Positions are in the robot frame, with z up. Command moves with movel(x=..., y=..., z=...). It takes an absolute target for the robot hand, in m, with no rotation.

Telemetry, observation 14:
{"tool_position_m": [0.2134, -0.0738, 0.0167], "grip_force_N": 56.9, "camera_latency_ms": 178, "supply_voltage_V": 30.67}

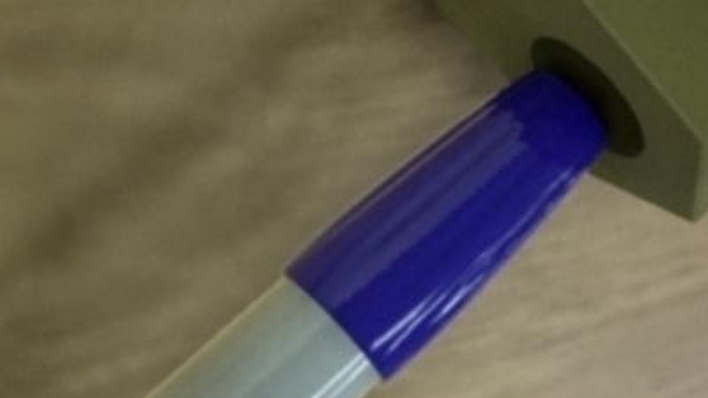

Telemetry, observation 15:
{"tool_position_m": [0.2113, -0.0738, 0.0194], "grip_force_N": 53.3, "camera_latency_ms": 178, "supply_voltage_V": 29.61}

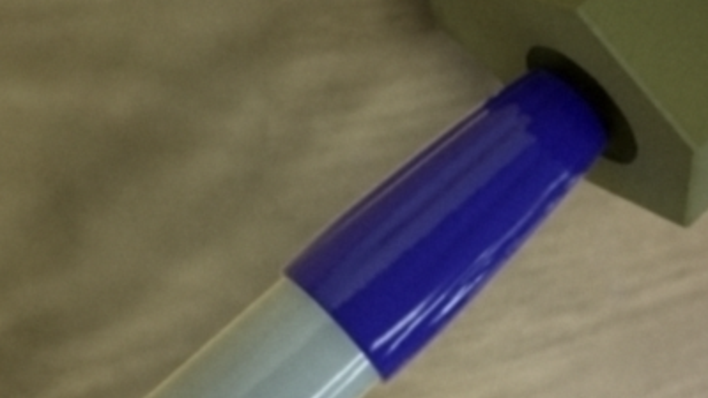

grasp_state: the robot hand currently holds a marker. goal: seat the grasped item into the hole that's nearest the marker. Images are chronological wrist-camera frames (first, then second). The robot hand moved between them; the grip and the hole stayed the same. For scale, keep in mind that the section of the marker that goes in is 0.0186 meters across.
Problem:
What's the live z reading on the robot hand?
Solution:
0.0194

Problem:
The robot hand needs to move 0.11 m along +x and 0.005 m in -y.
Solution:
movel(x=0.3213, y=-0.0788, z=0.0194)
